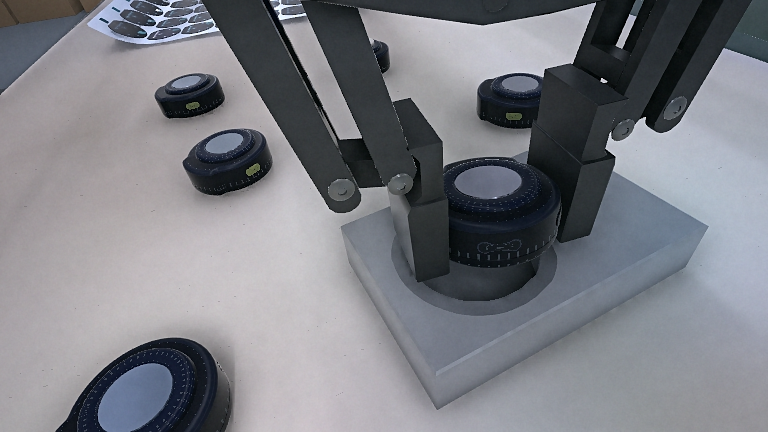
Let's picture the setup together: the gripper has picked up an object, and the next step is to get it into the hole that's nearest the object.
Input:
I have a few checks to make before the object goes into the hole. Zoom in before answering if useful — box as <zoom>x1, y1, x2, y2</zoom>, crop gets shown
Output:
<zoom>340, 110, 630, 400</zoom>
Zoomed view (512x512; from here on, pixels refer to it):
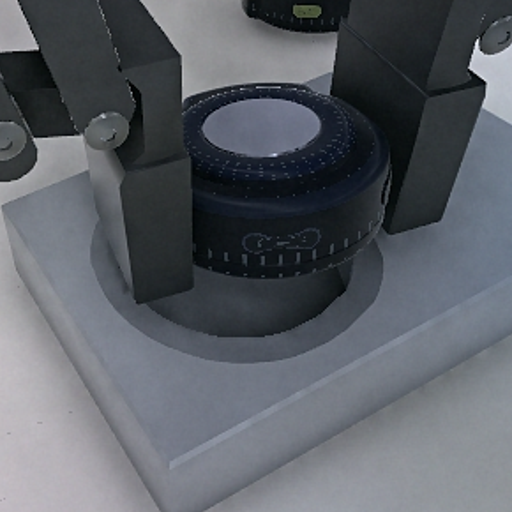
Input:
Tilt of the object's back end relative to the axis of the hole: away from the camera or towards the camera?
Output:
away
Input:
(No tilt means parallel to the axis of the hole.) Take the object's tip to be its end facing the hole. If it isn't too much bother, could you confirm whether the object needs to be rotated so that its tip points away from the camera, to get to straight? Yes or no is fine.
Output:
Yes
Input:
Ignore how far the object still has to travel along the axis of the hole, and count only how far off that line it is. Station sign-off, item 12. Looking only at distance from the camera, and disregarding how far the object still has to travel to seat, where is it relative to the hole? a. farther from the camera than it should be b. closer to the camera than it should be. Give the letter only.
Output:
a
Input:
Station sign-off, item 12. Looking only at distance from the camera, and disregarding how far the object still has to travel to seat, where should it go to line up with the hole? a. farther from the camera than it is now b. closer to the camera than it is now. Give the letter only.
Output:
b
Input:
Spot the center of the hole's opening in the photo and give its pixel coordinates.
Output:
(230, 238)
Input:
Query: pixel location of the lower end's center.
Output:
(260, 202)
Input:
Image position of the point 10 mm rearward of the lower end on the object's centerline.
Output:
(259, 136)
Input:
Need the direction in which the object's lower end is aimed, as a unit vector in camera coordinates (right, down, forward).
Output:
[0.15, 0.83, 0.54]
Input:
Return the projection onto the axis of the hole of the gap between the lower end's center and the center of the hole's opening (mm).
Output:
4.9
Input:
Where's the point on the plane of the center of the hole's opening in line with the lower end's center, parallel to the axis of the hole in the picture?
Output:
(258, 228)
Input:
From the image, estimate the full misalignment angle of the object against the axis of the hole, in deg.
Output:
9
